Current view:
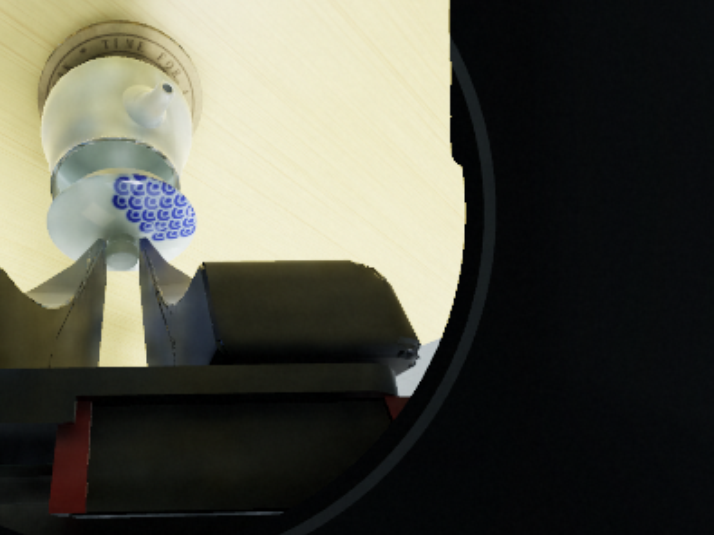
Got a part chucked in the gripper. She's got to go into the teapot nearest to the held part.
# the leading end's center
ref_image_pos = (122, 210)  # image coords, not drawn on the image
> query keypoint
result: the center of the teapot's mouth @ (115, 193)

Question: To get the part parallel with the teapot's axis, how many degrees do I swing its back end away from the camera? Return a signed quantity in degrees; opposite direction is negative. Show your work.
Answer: If it were straight, the part would be seen about 43° from end-on
It's seen about 48° from end-on
Its back end leans 48 - 43 = 5° farther from the camera, so its leading end points closer to the camera
Answer: -5
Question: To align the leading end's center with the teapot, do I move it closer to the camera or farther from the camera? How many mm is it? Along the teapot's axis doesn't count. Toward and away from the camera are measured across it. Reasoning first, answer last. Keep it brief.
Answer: Leading end at (122, 210), teapot at (115, 193)
Gap along the axis ≈ 15.4 mm
Pushed straight in, it lands at (122, 187)
Its miss has a component of 5.6 px closer to the camera
Scale that way ≈ 1.61 px/mm
Offset = 5.6 / 1.61 = 3.5 mm
Answer: farther, 3.5 mm
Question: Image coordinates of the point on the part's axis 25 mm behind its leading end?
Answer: (121, 256)
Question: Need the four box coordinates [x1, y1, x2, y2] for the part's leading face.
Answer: [63, 165, 180, 245]
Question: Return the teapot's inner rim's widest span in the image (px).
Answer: 121 px
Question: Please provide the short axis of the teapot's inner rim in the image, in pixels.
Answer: 93 px
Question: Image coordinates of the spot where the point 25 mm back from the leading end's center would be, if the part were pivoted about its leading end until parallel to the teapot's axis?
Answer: (121, 252)
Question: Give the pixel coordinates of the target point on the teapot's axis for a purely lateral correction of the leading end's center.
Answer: (115, 215)
